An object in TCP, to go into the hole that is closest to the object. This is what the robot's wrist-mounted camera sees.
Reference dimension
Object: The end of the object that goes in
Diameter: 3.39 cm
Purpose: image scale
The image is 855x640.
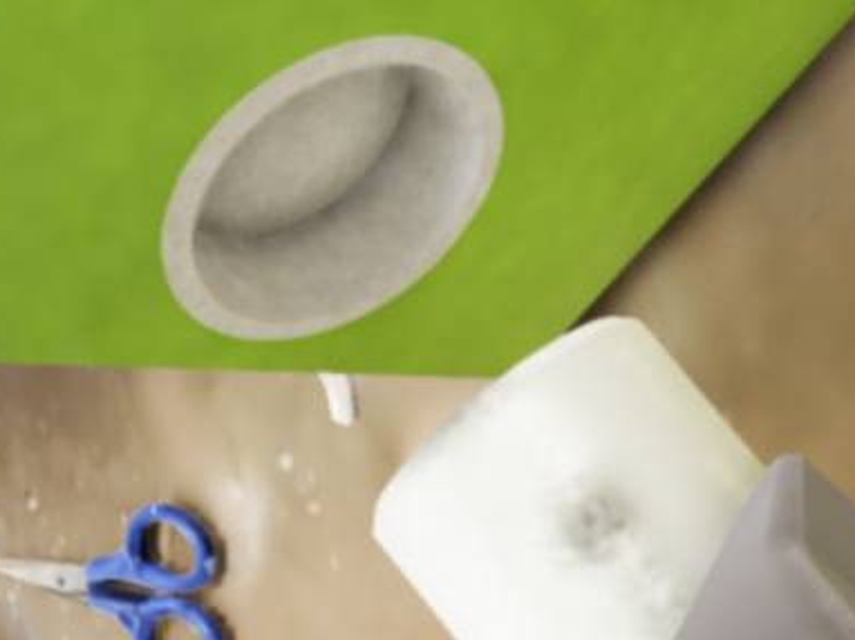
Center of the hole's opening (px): (351, 207)
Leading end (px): (503, 420)
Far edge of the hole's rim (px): (404, 275)
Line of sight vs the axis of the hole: 54 degrees
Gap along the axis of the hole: 30 mm
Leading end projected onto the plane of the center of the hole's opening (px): (340, 218)
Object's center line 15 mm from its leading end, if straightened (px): (595, 533)
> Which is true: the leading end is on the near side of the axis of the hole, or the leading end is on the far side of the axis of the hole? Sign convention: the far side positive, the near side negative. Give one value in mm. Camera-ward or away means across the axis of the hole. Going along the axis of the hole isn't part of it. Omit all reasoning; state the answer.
0
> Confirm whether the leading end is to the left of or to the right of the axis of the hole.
Left
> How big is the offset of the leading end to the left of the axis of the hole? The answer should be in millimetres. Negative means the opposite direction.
+2
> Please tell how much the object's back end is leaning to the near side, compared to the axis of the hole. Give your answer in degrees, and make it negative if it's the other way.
-8
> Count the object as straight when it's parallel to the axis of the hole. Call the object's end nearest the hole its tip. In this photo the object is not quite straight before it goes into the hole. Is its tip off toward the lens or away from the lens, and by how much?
Toward the lens, 8°
